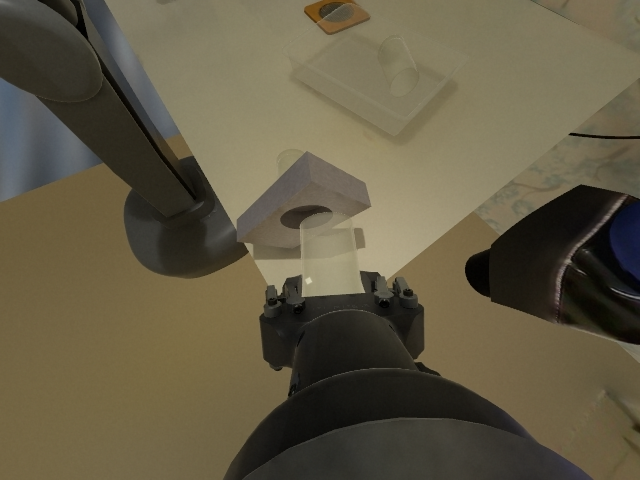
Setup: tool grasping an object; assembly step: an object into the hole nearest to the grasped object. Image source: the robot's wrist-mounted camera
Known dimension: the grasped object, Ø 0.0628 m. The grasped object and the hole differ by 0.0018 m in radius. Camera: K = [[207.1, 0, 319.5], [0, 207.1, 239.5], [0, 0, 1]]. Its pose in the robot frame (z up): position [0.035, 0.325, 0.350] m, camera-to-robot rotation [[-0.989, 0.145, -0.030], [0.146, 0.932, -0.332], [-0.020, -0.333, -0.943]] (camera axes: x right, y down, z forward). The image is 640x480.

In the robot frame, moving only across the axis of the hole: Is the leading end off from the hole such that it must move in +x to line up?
Yes

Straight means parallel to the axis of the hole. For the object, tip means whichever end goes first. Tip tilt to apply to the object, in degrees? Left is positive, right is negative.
+4°

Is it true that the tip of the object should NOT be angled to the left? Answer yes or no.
no

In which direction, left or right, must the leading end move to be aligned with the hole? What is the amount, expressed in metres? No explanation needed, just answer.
Left, 0.0220 m

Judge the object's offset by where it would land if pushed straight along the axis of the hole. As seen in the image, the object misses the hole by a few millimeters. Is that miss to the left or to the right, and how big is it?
To the right, 22.0 mm

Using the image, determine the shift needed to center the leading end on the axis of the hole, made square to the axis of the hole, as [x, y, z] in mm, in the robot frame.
[21.8, 0.0, -9.5]

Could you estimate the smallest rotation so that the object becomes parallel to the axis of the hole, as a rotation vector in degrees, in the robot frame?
[-4, 0, 4]

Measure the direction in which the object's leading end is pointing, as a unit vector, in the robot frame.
[-0.08, -0.99, -0.07]

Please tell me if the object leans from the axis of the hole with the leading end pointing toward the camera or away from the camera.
Away

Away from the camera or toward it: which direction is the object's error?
Toward the camera.

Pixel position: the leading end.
(326, 225)

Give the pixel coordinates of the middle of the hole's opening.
(306, 218)

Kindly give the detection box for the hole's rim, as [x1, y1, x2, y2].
[280, 205, 333, 229]

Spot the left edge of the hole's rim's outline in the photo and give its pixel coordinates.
(280, 222)

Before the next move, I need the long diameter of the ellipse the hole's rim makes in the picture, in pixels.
53 px

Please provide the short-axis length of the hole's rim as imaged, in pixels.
23 px

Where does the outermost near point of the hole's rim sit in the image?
(303, 205)

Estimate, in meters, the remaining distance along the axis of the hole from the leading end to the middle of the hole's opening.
0.0173 m

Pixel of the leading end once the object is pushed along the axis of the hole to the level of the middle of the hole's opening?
(324, 212)
